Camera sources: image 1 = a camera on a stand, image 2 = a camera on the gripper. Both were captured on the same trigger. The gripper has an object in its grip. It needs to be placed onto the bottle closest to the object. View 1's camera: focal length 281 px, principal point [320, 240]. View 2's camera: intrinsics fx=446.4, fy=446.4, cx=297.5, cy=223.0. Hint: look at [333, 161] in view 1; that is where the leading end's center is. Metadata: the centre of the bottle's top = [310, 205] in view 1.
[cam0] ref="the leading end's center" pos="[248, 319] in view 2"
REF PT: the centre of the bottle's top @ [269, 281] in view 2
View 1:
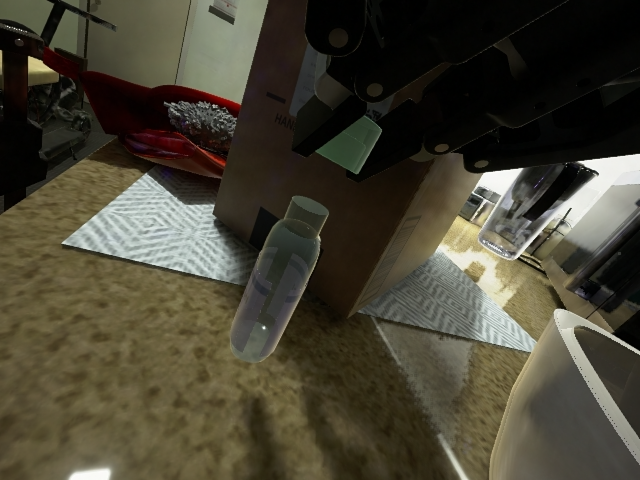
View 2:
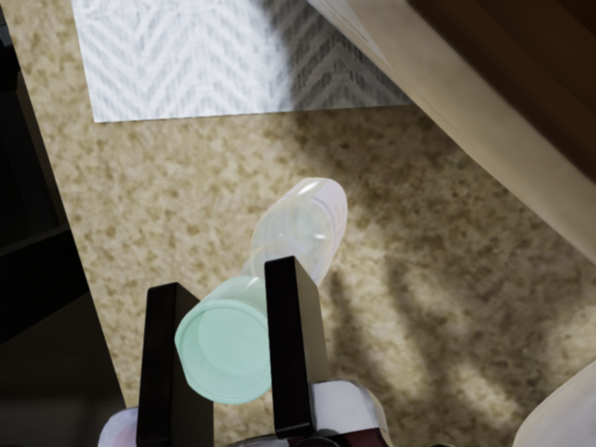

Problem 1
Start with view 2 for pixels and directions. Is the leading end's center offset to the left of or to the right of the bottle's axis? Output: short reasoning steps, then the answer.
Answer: Leading end at [248, 319], bottle at [269, 281]
Gap along the axis ≈ 22.9 mm
Pushed straight on, it lands at [272, 285]
Its miss has a component of 3.2 px to the right
Scale that way ≈ 3.09 px/mm
Offset = 3.2 / 3.09 = 1.0 mm
So: Right

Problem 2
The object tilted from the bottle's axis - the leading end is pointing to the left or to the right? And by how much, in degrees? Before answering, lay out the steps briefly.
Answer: Leading end at [248, 319]
20 mm back along its center line: [227, 352]
If it were straight, that would be at [219, 361]
The difference has a component of 7.6 px to the right
At about 4.27 px/mm, that's 7.6 / 4.27 = 1.8 mm
Its back end leans asin(1.8 / 20) = 5° that way, so its leading end points to the left
So: Left, 5°

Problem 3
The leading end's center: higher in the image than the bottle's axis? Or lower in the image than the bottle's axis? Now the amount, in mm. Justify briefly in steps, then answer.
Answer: Leading end at [248, 319], bottle at [269, 281]
Gap along the axis ≈ 22.9 mm
Pushed straight on, it lands at [272, 285]
Its miss has a component of 3.9 px toward the bottom of the picture
Scale that way ≈ 2.96 px/mm
Offset = 3.9 / 2.96 = 1.3 mm
So: Lower, 1.3 mm

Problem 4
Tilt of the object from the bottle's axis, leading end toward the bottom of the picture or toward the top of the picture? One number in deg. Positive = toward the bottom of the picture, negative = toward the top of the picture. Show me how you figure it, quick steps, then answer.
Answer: Leading end at [248, 319]
20 mm back along its center line: [227, 352]
If it were straight, that would be at [219, 361]
The difference has a component of 9.5 px toward the top of the picture
At about 3.96 px/mm, that's 9.5 / 3.96 = 2.4 mm
Its back end leans asin(2.4 / 20) = 7° that way, so its leading end points toward the bottom of the picture
So: 7
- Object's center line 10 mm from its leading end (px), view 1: [344, 140]
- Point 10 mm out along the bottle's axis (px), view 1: [319, 186]
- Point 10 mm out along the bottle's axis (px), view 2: [259, 294]
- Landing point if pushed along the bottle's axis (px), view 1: [313, 206]
